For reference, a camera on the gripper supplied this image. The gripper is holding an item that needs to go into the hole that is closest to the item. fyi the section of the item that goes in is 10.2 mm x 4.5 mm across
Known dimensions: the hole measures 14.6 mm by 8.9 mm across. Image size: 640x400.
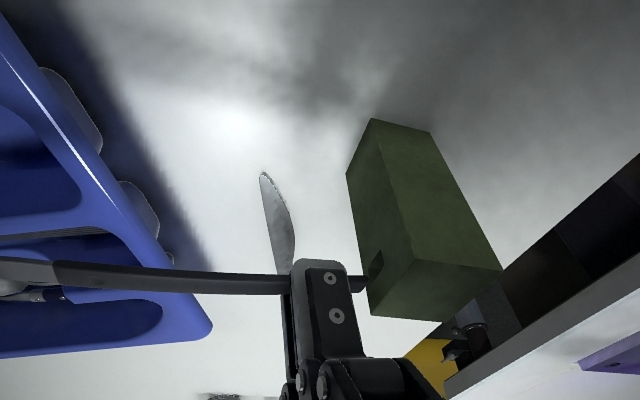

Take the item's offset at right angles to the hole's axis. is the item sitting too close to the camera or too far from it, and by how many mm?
too far from the camera, 3.8 mm
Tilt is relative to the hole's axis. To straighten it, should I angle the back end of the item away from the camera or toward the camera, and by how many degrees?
Away from the camera, 4 degrees
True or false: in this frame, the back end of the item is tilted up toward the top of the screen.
False
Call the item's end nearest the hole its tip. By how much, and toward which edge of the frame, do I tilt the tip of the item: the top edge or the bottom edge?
3° toward the bottom edge
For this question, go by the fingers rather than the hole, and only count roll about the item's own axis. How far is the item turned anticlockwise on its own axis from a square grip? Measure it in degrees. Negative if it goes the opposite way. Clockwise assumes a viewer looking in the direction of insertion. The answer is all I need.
-1
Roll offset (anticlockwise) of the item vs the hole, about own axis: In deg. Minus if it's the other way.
-1
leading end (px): (365, 284)
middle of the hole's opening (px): (375, 267)
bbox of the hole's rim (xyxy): [368, 249, 383, 282]
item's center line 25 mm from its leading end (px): (310, 281)
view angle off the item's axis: 63 degrees
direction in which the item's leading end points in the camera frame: [0.94, 0.12, 0.32]
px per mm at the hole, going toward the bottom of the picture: 2.4
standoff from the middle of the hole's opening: 2.3 mm
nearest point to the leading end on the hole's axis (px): (370, 266)
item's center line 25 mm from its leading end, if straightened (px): (309, 277)
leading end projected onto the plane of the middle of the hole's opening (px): (370, 285)
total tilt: 5 degrees
